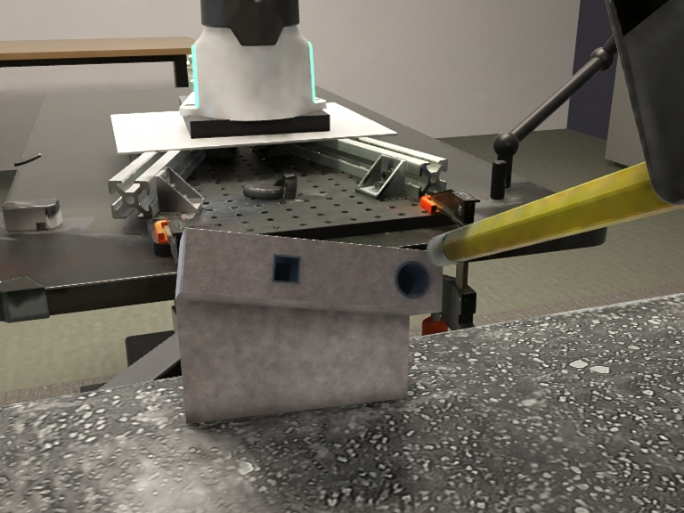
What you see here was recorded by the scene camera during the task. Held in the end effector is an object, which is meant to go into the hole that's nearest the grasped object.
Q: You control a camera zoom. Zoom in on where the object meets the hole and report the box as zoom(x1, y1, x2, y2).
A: zoom(380, 210, 510, 340)
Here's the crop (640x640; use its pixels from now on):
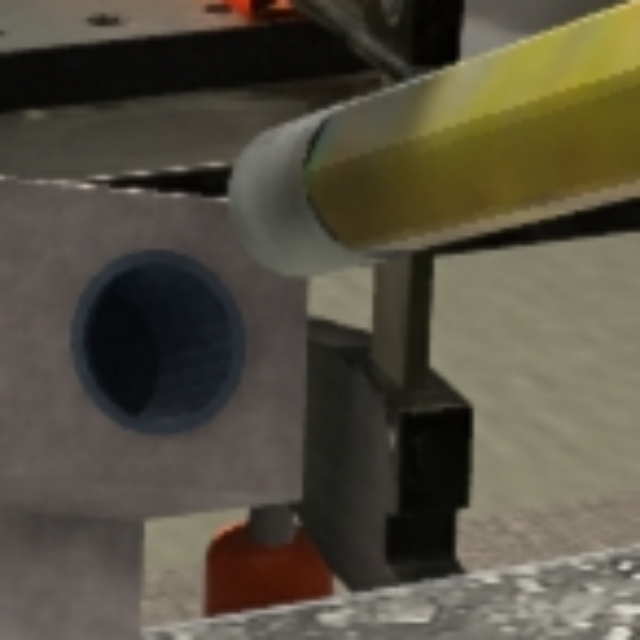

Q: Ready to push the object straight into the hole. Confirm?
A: No. Shift the object 5.1 mm down in the image and 2.2 mm closer to the camera. Then push it straight in.

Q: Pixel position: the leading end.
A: (283, 204)

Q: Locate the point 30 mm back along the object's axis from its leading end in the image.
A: (542, 126)

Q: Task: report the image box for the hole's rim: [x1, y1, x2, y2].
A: [83, 262, 233, 422]

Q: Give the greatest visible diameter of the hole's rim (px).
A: 161 px

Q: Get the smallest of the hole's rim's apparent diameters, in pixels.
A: 148 px

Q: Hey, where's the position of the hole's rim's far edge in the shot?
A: (230, 320)

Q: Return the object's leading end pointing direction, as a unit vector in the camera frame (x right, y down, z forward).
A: [-0.24, 0.10, 0.97]

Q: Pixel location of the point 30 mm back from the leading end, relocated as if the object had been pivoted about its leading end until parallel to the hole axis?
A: (560, 111)

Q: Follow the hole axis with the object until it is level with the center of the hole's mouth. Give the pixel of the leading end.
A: (168, 242)
